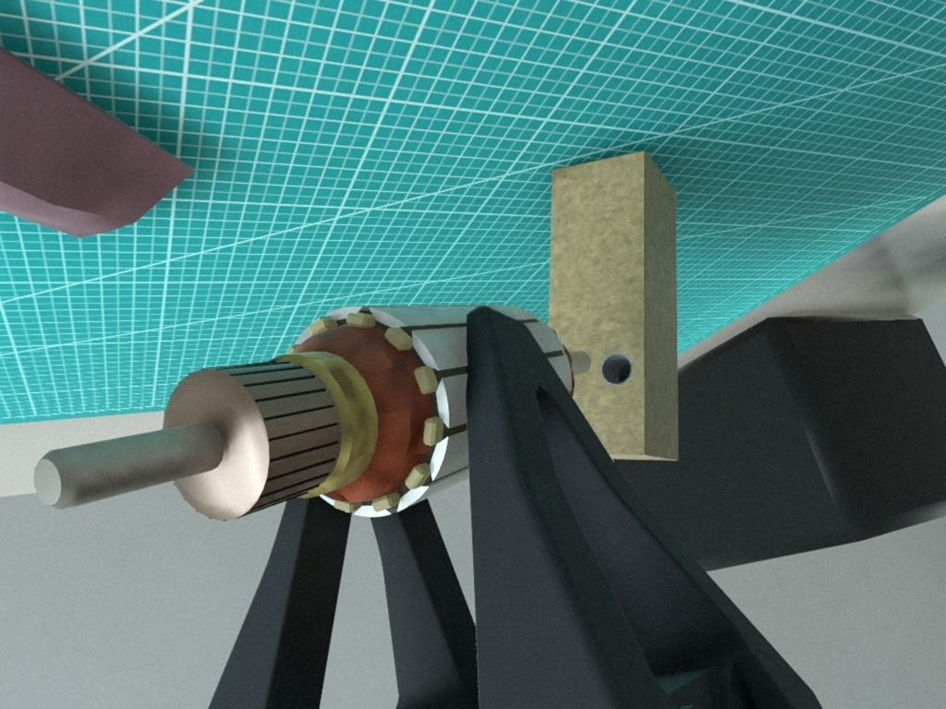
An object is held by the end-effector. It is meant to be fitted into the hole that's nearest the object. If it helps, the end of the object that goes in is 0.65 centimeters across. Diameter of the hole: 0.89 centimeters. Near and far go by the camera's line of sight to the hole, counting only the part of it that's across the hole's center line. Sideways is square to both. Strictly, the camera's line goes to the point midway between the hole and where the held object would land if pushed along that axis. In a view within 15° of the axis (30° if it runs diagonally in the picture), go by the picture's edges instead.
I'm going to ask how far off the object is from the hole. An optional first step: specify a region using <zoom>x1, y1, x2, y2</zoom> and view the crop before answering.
<zoom>520, 290, 660, 430</zoom>
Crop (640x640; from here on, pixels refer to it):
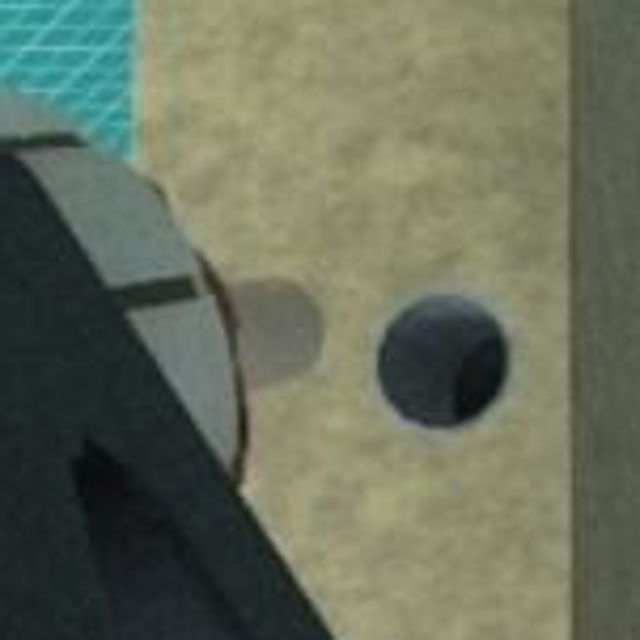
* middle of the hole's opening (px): (441, 361)
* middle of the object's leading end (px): (276, 329)
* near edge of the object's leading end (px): (327, 350)
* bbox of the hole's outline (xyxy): [377, 294, 507, 428]
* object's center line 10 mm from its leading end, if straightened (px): (209, 301)
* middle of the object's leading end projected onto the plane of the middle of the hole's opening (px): (410, 386)
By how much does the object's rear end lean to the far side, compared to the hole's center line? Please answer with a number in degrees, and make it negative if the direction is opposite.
-8
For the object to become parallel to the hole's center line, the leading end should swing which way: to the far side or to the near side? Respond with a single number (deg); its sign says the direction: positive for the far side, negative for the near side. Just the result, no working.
-8
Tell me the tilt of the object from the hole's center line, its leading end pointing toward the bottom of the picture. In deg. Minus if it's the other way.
-12
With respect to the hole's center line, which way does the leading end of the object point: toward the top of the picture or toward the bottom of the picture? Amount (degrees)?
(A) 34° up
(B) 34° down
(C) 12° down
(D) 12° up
D
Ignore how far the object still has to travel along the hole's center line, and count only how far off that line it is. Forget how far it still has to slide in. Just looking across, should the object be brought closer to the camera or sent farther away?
closer
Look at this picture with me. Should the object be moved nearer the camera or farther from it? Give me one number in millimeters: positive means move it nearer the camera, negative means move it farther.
+1.2 mm
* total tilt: 14°
